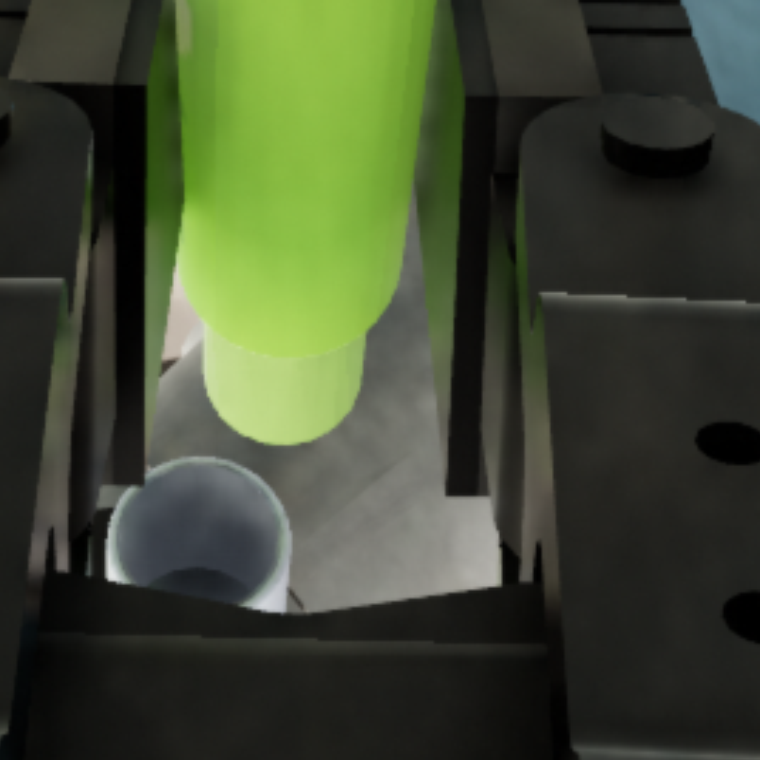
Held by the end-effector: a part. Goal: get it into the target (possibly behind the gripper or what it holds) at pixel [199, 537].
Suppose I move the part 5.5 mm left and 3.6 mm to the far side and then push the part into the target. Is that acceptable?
Not yet. Swing the part's rear end 7° to the far side, pivoting on its leading end. Then make that move, and guide it straight in.
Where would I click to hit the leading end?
(282, 369)
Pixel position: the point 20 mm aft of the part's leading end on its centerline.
(290, 236)
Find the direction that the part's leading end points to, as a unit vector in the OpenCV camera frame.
[-0.04, 0.63, 0.78]
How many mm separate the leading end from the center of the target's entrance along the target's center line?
31.6 mm
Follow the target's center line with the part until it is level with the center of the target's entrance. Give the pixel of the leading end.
(266, 583)
